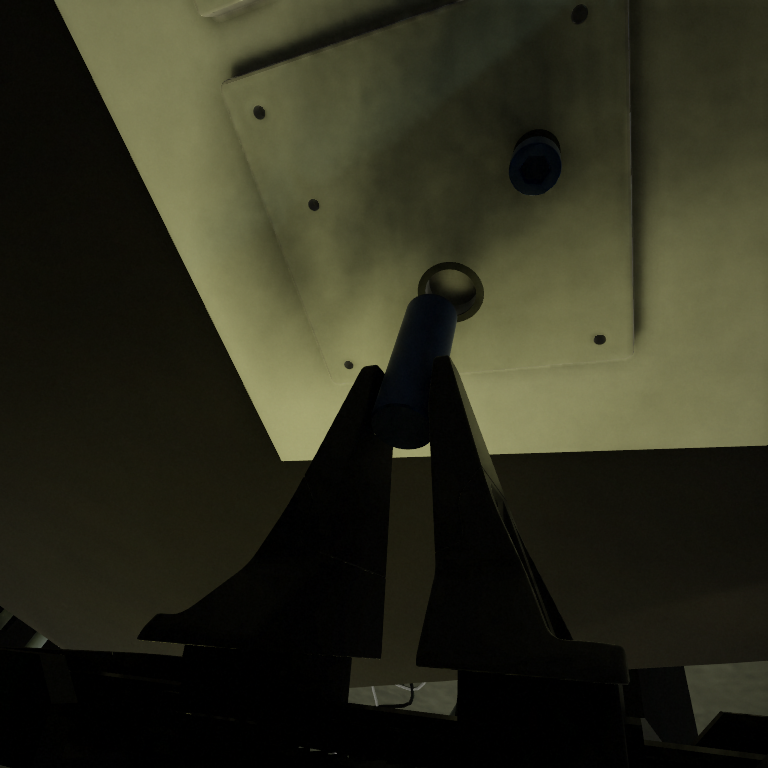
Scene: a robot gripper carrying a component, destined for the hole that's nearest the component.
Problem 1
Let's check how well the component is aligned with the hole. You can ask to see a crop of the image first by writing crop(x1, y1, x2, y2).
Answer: crop(340, 240, 600, 500)
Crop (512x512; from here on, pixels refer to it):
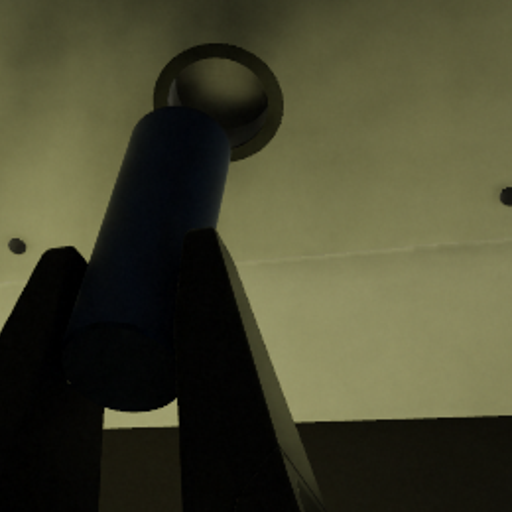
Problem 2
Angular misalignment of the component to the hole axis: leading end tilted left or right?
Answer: left
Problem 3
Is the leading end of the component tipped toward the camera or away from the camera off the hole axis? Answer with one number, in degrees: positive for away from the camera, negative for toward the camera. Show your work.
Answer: Leading end at (180, 147)
30 mm back along its center line: (147, 271)
If it were straight, that would be at (142, 252)
The difference has a component of 17.1 px away from the camera
At about 5.91 px/mm, that's 17.1 / 5.91 = 2.9 mm
Its tail end leans asin(2.9 / 30) = 6° that way, so its leading end points toward the camera
Answer: -6
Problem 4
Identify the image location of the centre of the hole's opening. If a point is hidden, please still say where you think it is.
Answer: (217, 105)
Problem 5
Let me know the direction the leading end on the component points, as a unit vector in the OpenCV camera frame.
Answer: [0.22, -0.66, 0.72]
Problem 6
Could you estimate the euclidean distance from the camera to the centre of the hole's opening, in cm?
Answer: 17.9 cm
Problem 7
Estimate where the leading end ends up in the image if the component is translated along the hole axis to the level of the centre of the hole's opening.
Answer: (196, 102)
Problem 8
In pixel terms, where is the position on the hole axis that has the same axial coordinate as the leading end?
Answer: (202, 150)
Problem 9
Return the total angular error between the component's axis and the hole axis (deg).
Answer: 6
